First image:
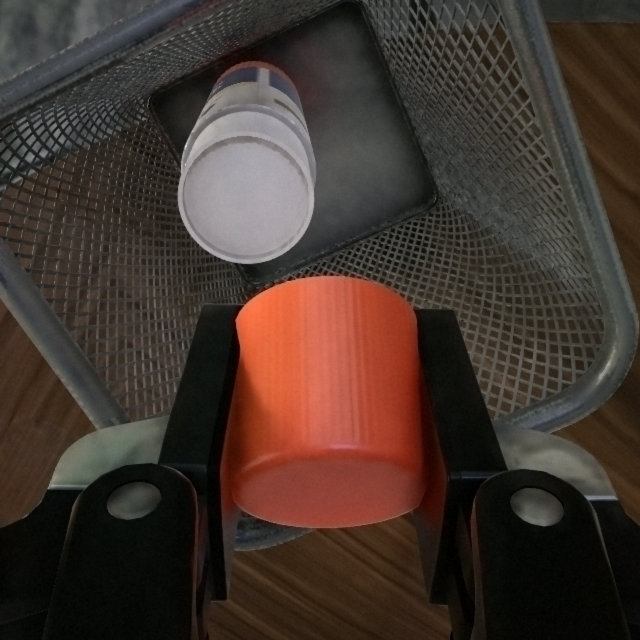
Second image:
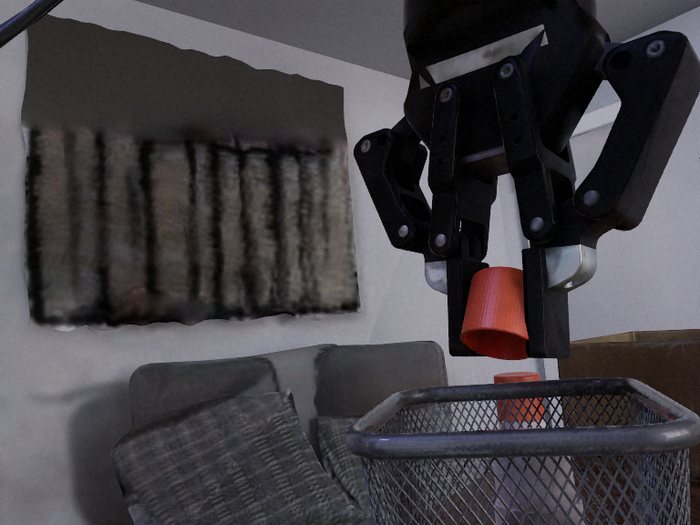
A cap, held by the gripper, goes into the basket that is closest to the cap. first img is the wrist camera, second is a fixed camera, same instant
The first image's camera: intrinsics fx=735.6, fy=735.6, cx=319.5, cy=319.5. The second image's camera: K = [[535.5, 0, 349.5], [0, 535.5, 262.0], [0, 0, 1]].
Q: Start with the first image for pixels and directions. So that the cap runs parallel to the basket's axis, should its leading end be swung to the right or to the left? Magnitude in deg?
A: left, 3°
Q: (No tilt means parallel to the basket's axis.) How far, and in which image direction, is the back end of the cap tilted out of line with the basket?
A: 3° to the left
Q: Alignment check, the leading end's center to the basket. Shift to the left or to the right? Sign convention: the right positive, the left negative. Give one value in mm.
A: -0.8
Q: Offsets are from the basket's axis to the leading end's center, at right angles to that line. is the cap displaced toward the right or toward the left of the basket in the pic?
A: toward the right
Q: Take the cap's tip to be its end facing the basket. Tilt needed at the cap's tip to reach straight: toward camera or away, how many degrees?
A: Away, 30°
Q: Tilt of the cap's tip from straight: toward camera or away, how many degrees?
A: Toward, 30°
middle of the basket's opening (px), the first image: [315, 278]
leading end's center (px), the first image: [325, 330]
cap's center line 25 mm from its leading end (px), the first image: [332, 492]
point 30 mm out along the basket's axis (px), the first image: [323, 362]
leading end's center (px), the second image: [497, 345]
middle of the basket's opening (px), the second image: [506, 402]
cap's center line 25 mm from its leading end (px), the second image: [507, 284]
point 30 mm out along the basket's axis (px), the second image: [496, 317]
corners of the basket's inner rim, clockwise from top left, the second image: [347, 434], [404, 390], [621, 380], [695, 425]
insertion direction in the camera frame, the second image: [0.08, 0.99, -0.12]
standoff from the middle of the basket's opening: 20.2 mm
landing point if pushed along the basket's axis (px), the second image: [504, 402]
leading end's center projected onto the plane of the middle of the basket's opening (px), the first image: [320, 278]
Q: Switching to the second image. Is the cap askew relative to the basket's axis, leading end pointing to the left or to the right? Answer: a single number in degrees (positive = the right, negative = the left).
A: -13
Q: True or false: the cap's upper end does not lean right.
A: false
